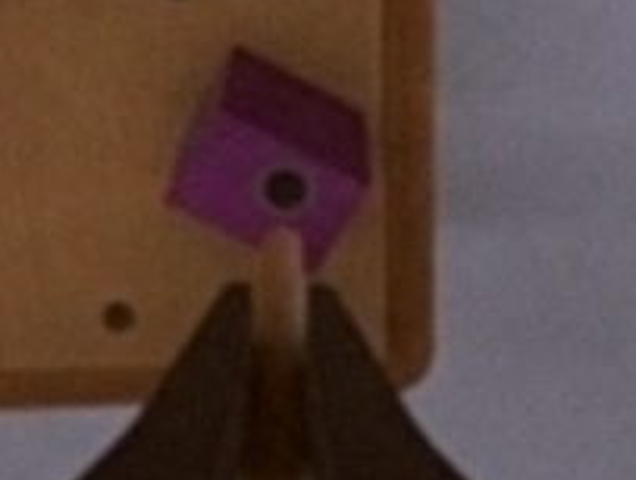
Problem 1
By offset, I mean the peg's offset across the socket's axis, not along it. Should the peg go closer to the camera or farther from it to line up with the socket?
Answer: Farther
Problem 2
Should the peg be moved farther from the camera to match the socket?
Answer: Yes
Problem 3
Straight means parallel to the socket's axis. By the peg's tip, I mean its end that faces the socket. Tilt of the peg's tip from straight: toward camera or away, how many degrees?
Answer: Toward, 5°
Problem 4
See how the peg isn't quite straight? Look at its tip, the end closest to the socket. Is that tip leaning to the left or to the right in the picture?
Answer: Left
